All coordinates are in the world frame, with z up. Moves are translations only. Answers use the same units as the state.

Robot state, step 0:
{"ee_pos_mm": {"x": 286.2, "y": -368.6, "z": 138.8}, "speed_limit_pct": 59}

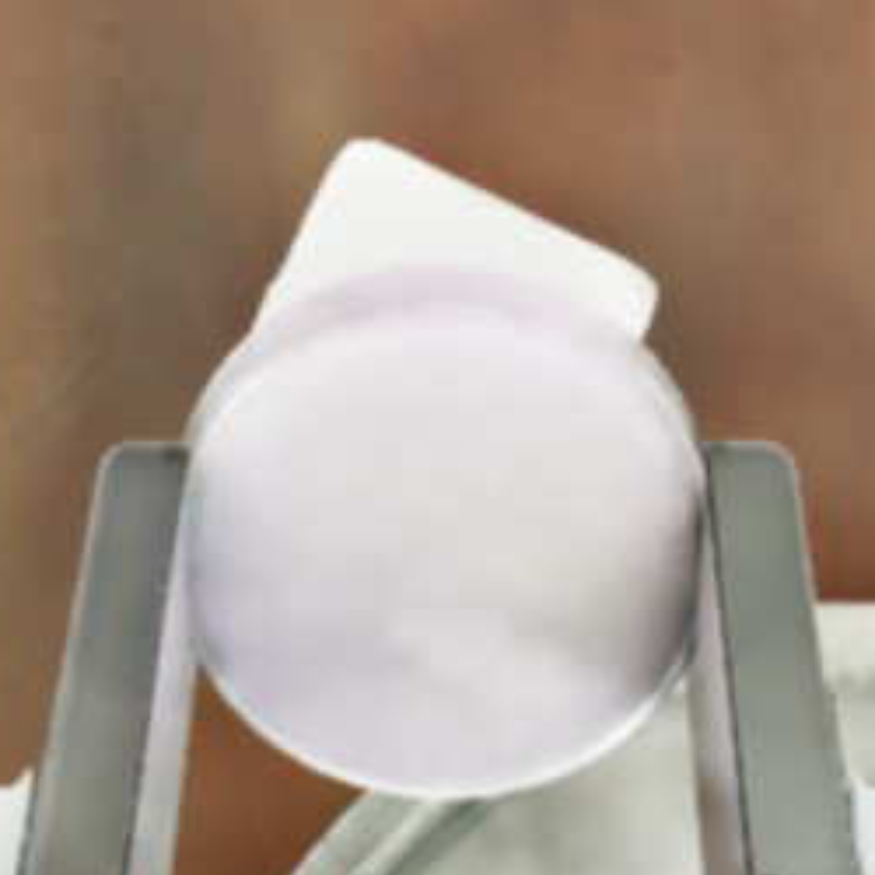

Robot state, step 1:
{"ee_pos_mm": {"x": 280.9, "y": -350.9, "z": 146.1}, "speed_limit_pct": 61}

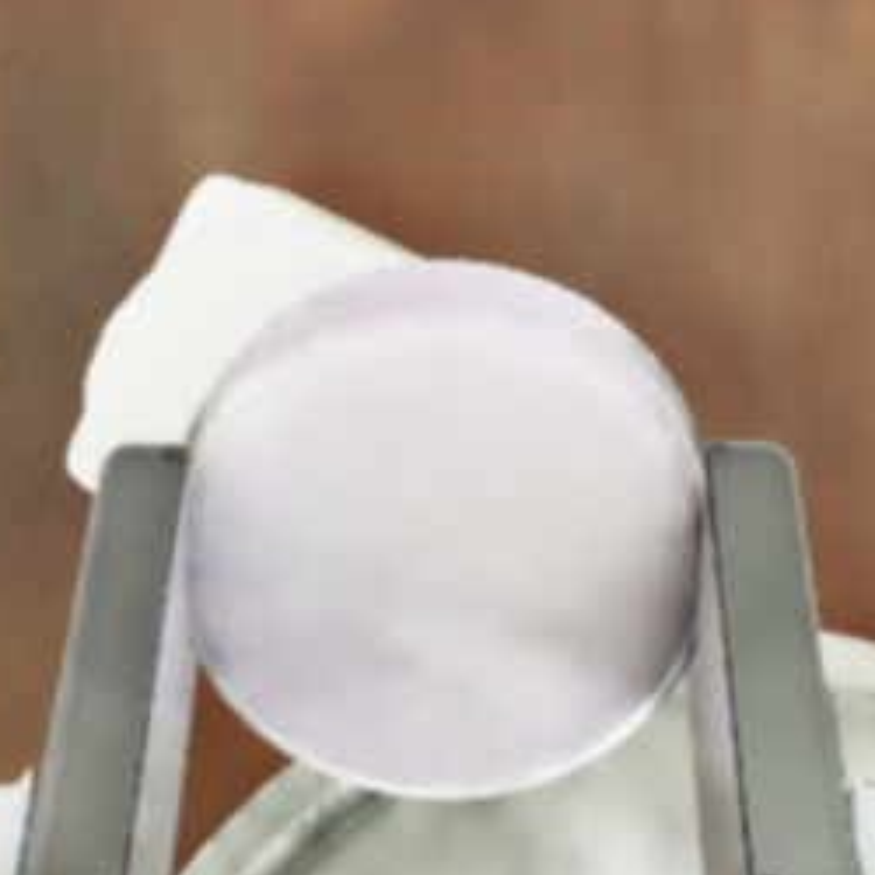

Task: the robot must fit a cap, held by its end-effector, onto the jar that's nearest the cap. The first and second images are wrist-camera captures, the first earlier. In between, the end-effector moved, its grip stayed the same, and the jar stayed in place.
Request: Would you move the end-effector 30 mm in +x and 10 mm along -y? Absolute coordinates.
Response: {"x": 310.9, "y": -360.9, "z": 146.1}
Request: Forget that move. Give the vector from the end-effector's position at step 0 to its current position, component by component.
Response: {"x": -5.3, "y": 17.7, "z": 7.3}
